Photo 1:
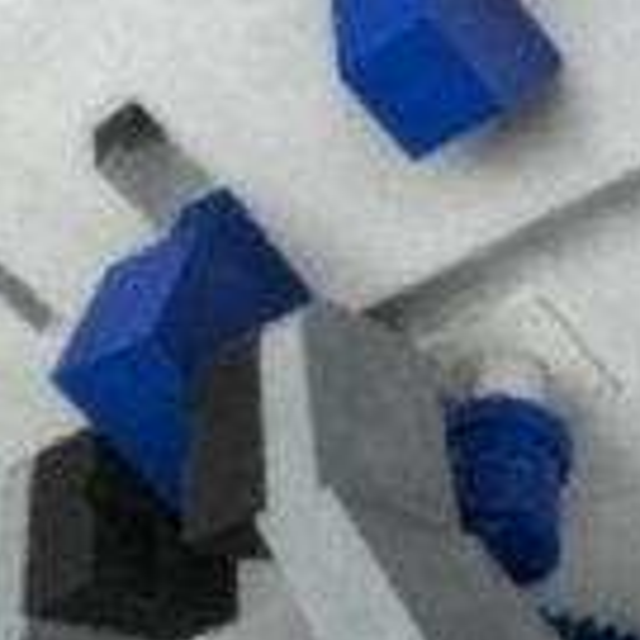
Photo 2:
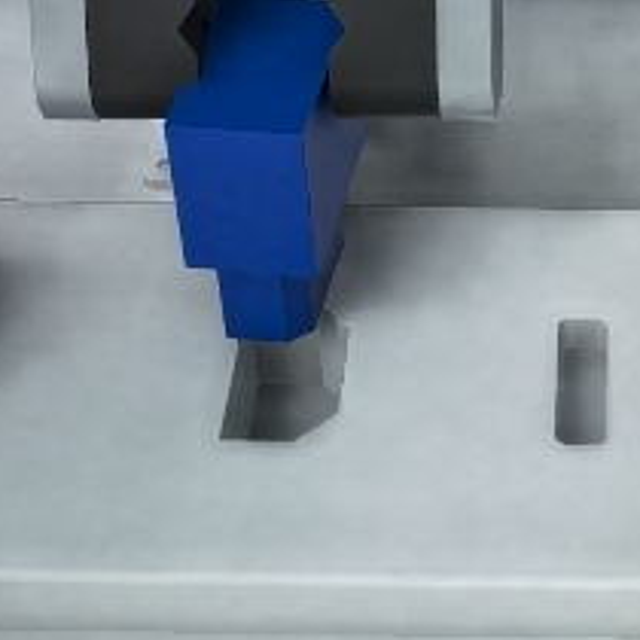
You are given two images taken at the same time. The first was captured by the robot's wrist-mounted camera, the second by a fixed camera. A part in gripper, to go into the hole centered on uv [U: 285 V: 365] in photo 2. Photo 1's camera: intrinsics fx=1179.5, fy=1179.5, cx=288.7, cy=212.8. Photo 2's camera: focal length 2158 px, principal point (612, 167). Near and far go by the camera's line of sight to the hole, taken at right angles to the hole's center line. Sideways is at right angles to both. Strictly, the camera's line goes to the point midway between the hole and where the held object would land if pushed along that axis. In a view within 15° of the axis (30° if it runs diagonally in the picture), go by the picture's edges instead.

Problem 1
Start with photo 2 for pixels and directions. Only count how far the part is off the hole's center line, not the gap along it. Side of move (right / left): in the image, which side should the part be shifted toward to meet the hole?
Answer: Left

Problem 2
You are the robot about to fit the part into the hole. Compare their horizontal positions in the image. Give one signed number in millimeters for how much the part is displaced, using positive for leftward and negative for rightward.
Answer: -1.1 mm

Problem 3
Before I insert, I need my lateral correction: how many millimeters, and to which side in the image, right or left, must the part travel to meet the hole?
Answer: 1.1 mm, left

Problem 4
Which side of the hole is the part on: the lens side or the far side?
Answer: the far side

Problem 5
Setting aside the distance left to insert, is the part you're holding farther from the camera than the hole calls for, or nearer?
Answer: Farther
